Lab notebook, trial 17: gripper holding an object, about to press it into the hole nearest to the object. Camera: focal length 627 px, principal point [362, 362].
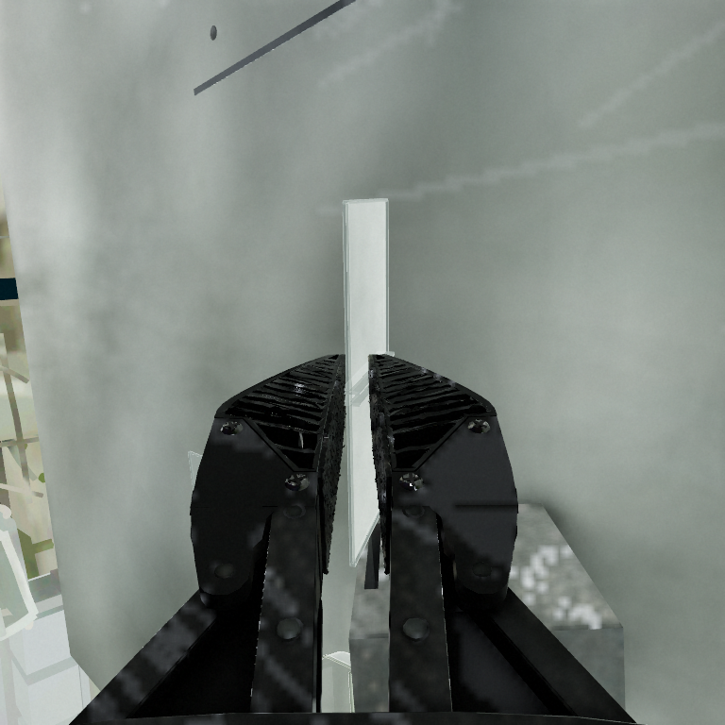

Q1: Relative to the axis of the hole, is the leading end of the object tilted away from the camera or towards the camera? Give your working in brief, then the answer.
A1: If it were straight, the object would be seen about 68° from end-on
It's seen about 60° from end-on
Its tail end leans 68 - 60 = 8° towards the camera, so its leading end points away from the camera
Answer: Away
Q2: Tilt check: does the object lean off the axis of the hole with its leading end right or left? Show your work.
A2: Leading end at [371, 529]
50 mm back along its center line: [369, 387]
If it were straight, that would be at [360, 383]
The difference has a component of 9.2 px right
At about 3.1 px/mm, that's 9.2 / 3.1 = 3.0 mm
Its tail end leans asin(3.0 / 50) = 3° that way, so its leading end points left
Answer: Left
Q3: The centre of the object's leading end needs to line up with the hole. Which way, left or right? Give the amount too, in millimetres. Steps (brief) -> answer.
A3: Leading end at [371, 529], hole at [373, 552]
Gap along the axis ≈ 6.0 mm
Pushed straight in, it lands at [372, 546]
Its miss has a component of 0.6 px left
Scale that way ≈ 2.98 px/mm
Offset = 0.6 / 2.98 = 0.2 mm
Answer: Right, 0.2 mm
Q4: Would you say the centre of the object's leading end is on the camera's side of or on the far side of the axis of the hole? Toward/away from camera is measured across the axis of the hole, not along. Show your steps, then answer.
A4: Leading end at [371, 529], hole at [373, 552]
Gap along the axis ≈ 6.0 mm
Pushed straight in, it lands at [372, 546]
Its miss has a component of 6.4 px away from the camera
Scale that way ≈ 1.25 px/mm
Offset = 6.4 / 1.25 = 5.1 mm
Answer: Far side
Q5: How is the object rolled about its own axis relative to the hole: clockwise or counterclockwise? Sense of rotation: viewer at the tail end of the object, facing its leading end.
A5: Clockwise
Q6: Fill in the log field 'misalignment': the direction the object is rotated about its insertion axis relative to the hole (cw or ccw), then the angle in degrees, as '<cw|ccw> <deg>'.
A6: cw 12
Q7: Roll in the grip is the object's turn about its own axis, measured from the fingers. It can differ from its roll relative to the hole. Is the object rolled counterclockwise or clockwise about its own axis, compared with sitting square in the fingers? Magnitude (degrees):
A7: Clockwise, 15°
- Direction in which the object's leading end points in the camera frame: [0.01, 0.97, 0.26]
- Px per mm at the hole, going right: 3.0
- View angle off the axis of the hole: 66°
